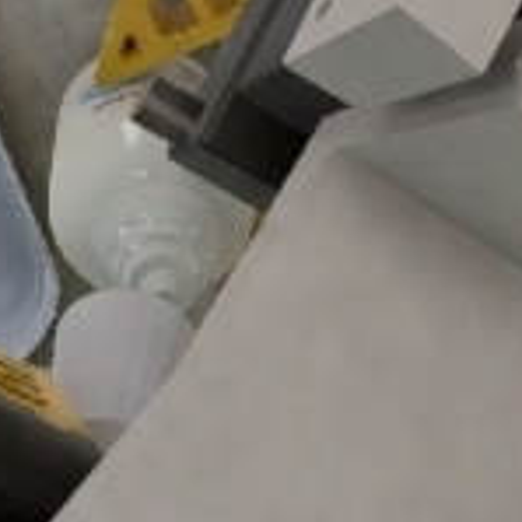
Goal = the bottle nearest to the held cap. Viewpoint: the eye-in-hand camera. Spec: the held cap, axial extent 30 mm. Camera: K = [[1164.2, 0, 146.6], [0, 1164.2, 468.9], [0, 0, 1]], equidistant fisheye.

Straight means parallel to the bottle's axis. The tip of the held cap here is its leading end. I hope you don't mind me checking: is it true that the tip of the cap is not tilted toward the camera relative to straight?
No

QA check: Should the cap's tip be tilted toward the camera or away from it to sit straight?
The tip should be tilted 12° away from the camera.

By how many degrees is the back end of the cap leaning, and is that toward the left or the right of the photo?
9°, toward the left.

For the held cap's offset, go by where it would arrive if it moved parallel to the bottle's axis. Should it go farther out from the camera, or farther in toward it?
Farther in toward the camera, 5.2 mm.

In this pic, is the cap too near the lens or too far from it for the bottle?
Too far

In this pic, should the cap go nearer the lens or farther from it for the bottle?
Nearer

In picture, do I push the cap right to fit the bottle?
Yes

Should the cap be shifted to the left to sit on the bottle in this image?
No

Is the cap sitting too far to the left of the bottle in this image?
Yes
